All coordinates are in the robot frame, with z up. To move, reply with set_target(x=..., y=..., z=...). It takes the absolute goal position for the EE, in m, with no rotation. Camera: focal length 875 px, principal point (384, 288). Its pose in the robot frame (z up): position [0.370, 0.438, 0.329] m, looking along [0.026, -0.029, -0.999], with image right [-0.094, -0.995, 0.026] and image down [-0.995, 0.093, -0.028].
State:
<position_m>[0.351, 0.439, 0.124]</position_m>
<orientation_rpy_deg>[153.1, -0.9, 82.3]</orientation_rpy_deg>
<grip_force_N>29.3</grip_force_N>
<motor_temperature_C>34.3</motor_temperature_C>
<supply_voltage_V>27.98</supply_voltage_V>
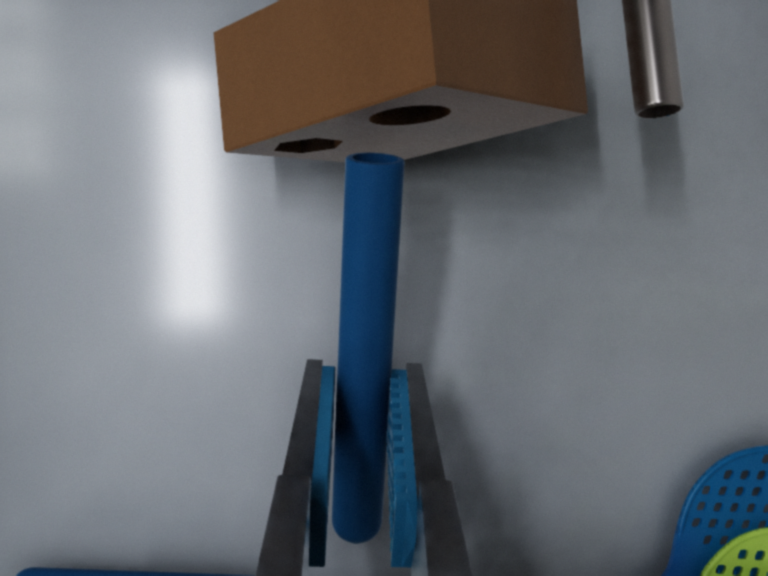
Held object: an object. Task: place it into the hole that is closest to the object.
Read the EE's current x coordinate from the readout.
0.351
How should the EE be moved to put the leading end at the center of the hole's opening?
set_target(x=0.359, y=0.431, z=0.127)
